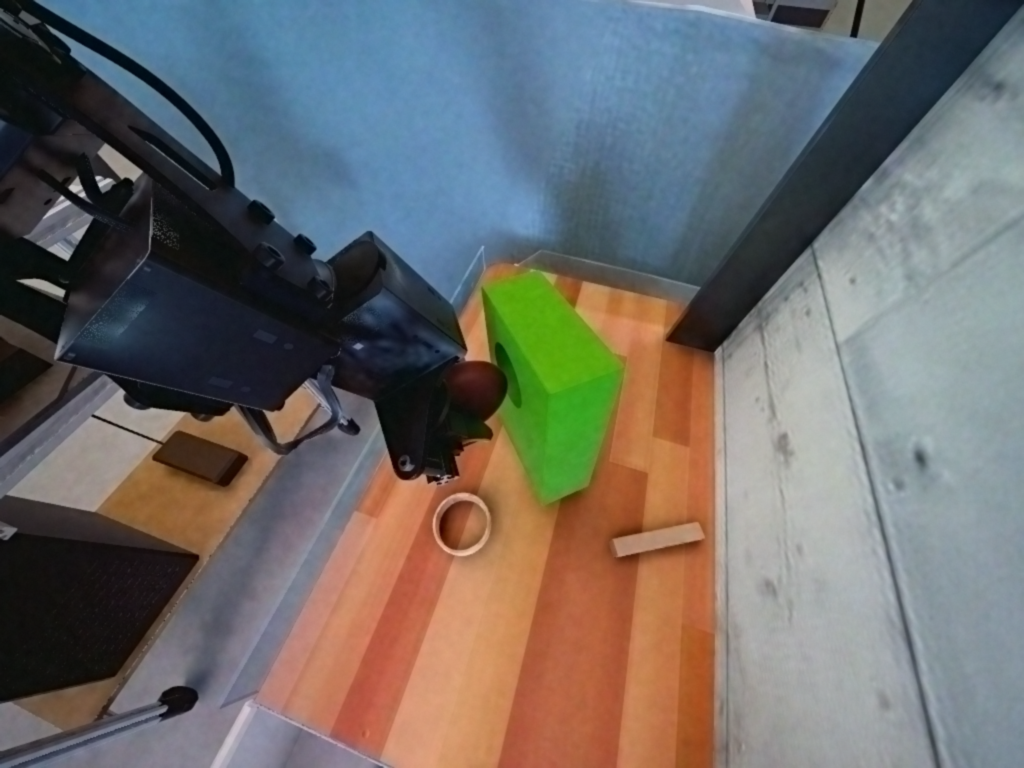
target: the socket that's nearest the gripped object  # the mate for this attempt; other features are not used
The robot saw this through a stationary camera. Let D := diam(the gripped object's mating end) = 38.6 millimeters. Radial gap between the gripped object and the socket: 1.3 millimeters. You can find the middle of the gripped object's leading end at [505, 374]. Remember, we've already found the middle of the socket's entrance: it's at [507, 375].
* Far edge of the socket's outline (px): [501, 377]
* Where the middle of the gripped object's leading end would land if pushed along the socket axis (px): [510, 372]
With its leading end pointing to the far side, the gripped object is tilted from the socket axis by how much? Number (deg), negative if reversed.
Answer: -16
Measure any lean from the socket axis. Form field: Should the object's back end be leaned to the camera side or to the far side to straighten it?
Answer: The back end should be leaned 16° to the camera side.
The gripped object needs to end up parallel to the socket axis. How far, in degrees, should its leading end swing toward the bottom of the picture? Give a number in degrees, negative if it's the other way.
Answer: +9
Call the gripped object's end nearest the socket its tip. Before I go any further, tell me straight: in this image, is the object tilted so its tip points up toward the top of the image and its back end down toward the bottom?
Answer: Yes
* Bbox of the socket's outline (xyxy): [494, 342, 521, 408]
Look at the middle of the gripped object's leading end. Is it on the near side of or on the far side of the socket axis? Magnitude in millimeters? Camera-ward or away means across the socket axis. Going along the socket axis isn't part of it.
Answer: Unclear from this view: probably between 18.0 mm to the near side and 6.0 mm to the near side. A closer look or another angle would help.
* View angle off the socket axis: 78°
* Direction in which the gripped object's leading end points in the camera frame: [0.89, -0.46, -0.07]
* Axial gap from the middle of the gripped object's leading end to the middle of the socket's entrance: 3.1 mm
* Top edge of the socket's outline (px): [496, 342]
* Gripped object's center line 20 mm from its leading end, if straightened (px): [471, 385]
